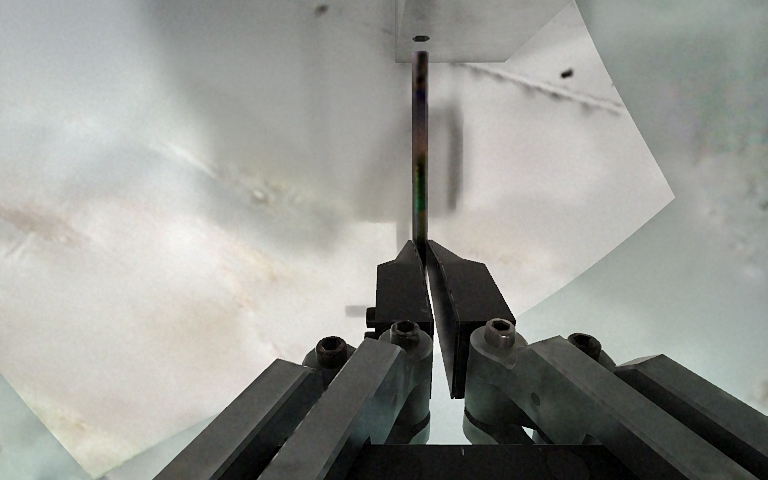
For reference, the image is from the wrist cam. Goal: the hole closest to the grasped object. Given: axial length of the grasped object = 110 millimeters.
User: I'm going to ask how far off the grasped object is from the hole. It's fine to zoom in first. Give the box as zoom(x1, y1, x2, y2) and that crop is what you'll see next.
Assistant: zoom(370, 0, 540, 170)
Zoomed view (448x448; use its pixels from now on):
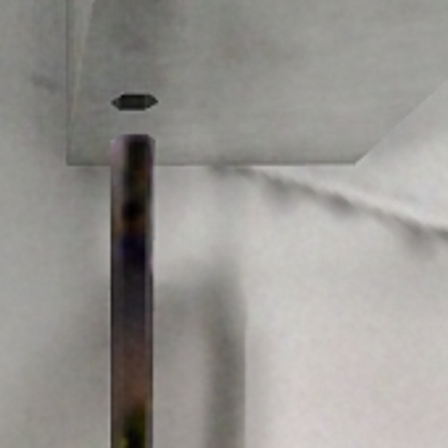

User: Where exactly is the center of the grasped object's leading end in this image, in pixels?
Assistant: [132, 139]

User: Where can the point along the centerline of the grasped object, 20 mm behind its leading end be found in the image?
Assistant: [131, 312]

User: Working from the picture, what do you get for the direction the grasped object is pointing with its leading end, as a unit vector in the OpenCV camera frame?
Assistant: [-0.02, -0.98, -0.19]

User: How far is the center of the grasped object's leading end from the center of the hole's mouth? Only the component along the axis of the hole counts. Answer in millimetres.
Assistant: 5.2 mm

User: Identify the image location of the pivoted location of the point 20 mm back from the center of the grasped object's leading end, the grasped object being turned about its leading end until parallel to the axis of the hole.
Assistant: [131, 311]

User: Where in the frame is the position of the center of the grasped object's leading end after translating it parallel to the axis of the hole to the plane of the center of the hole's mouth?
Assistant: [132, 93]

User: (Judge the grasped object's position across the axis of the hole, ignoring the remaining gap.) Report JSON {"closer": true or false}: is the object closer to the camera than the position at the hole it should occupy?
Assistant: {"closer": true}

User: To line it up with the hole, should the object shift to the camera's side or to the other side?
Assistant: the other side

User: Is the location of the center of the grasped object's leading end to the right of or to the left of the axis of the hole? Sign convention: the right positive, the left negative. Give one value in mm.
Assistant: -0.3

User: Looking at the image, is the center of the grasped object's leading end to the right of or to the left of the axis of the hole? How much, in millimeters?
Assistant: 0.3 mm left
